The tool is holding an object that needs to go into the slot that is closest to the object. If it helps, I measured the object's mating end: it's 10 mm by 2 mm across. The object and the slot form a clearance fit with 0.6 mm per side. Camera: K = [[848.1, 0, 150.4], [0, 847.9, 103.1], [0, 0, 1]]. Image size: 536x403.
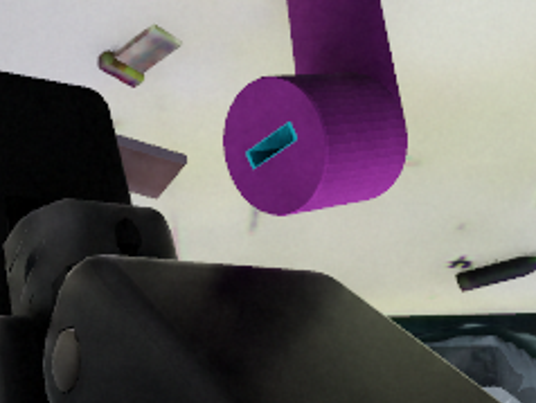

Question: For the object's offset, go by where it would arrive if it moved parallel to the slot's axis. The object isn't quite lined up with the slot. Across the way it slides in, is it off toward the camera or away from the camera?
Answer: toward
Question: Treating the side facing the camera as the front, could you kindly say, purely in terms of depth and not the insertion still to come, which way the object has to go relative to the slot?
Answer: Toward the back
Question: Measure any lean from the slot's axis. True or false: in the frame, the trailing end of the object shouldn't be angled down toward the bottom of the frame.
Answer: False
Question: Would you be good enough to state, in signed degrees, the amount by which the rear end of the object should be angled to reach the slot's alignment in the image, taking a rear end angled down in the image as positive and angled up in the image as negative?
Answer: +21°
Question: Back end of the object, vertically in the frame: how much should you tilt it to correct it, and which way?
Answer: 21°, down
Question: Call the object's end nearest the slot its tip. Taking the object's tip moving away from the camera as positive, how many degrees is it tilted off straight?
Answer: -14°
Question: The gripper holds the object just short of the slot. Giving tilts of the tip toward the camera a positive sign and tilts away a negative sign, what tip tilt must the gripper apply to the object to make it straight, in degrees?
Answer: -14°
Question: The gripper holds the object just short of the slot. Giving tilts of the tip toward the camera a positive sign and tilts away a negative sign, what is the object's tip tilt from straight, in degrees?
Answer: +14°
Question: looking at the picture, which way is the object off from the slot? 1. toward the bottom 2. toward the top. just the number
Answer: 1
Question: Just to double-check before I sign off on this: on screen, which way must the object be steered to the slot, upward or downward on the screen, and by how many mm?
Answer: Upward, 3.4 mm
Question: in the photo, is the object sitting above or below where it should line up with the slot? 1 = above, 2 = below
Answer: 2
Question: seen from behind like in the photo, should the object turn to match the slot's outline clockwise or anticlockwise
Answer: clockwise
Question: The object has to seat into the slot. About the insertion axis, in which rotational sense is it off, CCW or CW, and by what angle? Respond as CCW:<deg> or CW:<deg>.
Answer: CCW:10
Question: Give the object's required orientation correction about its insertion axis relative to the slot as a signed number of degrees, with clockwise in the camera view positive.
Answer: 10°
